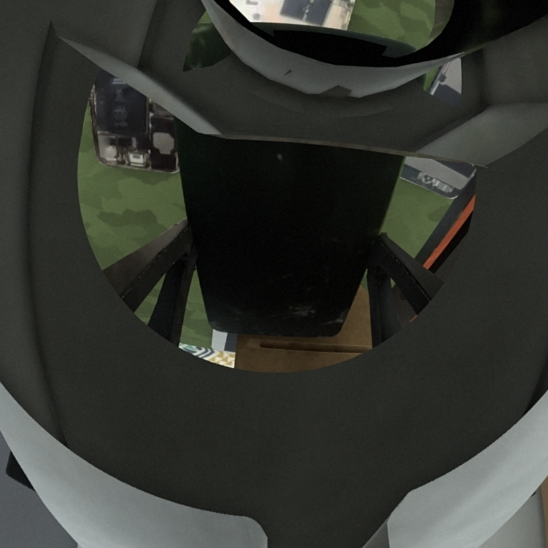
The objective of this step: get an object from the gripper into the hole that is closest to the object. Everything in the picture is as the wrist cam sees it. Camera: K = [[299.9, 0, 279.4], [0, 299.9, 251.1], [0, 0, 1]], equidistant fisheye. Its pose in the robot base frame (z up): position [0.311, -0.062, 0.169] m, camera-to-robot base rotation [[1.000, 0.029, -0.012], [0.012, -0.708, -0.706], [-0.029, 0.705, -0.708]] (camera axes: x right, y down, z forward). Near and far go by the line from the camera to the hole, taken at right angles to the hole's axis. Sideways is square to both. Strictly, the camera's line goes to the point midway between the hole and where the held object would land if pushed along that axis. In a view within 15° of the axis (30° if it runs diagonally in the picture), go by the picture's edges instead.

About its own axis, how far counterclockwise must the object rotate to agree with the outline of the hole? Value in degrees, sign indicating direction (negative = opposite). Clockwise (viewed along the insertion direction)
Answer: 0
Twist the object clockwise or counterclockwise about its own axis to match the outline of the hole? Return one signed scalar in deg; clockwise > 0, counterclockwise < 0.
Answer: 0
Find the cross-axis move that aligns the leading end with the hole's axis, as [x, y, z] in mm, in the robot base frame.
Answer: [29.7, -4.1, 4.9]
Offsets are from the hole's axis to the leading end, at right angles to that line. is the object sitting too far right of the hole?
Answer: no
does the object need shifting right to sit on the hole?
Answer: yes
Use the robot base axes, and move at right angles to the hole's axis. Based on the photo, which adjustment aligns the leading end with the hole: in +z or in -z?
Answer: +z
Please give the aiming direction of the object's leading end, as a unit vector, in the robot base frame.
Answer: [-0.05, -1.00, 0.01]
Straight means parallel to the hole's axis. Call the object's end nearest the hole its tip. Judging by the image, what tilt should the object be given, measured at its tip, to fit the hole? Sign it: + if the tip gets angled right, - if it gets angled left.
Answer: -5°
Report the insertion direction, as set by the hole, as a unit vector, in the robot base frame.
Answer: [-0.14, -0.99, 0.00]
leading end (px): (274, 334)
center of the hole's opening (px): (323, 348)
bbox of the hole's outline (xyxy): [259, 339, 382, 353]
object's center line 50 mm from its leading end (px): (279, 278)
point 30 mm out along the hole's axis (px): (339, 322)
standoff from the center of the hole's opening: 2.8 mm
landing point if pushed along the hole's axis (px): (273, 336)
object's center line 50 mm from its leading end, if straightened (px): (289, 280)
